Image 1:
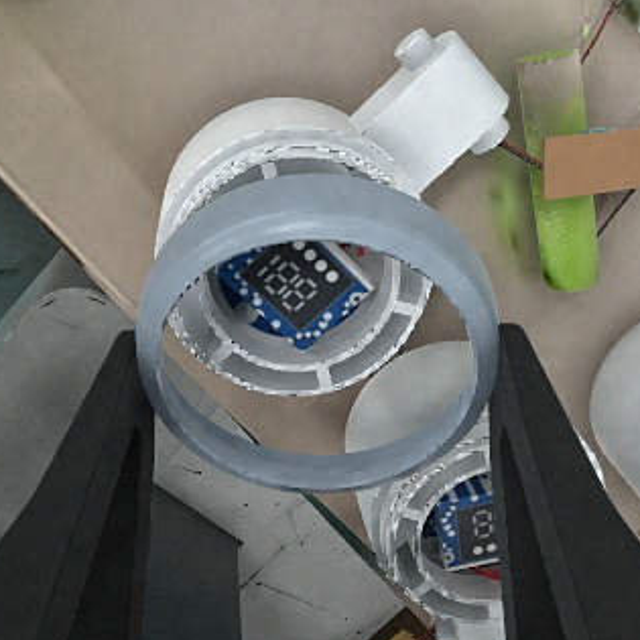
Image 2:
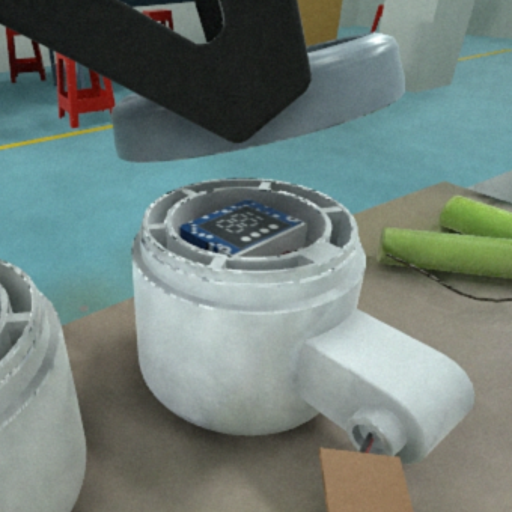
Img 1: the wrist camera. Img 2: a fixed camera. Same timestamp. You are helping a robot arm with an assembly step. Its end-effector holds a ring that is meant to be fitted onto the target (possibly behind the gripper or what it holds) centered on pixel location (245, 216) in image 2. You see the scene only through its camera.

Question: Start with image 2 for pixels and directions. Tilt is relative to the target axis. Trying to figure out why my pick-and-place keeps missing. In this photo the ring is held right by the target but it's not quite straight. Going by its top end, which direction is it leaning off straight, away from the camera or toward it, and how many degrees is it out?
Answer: Away from the camera, 8°
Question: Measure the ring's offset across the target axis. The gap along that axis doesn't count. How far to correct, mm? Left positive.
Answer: -0.6 mm
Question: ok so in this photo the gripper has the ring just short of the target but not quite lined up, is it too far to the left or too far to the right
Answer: too far to the left
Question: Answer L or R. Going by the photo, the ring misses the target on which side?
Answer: L
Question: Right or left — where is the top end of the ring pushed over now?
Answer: It is pushed over to the left.
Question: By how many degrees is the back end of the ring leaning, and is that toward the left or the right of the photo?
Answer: 13°, toward the left.
